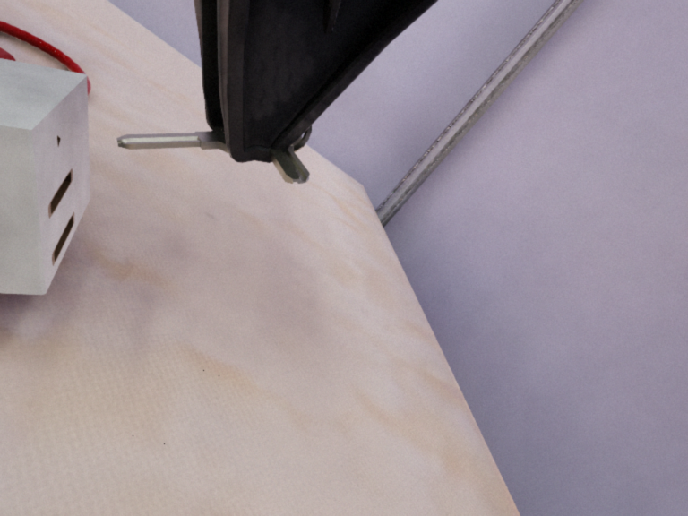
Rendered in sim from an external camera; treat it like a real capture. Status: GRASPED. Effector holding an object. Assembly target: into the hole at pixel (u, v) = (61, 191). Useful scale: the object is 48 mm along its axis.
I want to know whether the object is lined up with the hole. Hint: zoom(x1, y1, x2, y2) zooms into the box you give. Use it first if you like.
zoom(10, 0, 370, 360)
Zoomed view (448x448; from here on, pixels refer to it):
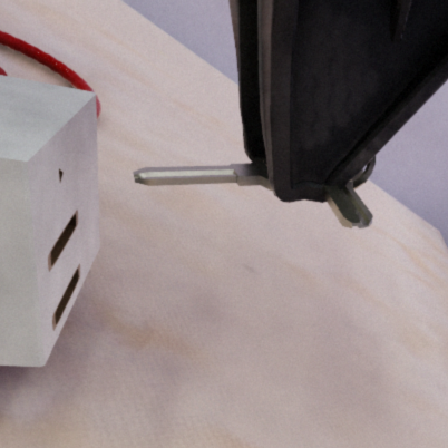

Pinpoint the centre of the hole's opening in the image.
[64, 238]

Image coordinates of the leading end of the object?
[134, 177]

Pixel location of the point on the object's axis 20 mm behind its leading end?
[243, 174]

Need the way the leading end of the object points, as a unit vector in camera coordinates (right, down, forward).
[-0.89, 0.14, -0.44]

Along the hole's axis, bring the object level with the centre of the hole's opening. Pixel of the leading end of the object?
[71, 168]

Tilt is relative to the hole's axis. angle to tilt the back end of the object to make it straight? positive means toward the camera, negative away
+8°

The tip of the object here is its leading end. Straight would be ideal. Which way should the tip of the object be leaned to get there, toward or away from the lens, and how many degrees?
Away from the lens, 8°

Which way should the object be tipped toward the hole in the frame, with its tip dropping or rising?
rising

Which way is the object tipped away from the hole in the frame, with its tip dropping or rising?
dropping

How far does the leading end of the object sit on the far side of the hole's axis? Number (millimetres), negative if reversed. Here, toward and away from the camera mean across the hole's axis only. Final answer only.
3.2

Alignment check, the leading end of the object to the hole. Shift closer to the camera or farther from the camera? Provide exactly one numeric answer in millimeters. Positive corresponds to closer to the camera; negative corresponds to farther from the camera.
3.2

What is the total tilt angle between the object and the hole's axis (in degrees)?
14
